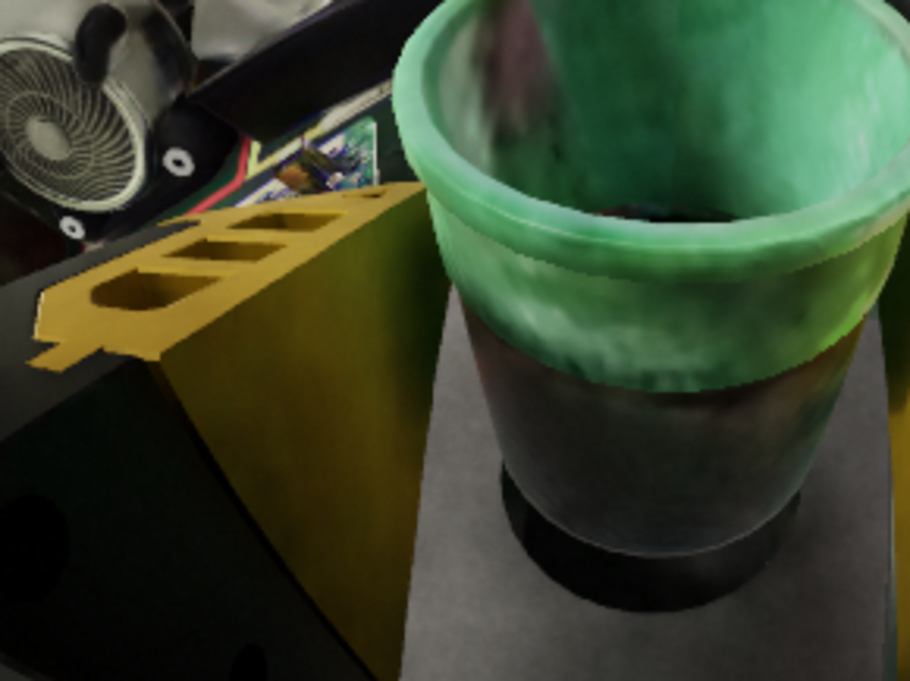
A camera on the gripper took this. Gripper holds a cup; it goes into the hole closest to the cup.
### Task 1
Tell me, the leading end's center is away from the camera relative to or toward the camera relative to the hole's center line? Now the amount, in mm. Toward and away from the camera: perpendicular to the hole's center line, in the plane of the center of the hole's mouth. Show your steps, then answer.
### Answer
Leading end at [658, 403], hole at [651, 467]
Gap along the axis ≈ 19.0 mm
Pushed straight in, it lands at [655, 450]
Its miss has a component of 16.5 px away from the camera
Scale that way ≈ 4.57 px/mm
Offset = 16.5 / 4.57 = 3.6 mm
Answer: Away, 3.6 mm
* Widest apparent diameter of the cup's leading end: 325 px
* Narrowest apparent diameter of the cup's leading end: 279 px
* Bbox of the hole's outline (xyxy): [501, 343, 800, 613]
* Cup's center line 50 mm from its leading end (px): [668, 193]
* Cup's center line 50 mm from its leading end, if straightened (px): [670, 194]
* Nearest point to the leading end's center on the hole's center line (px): [654, 421]
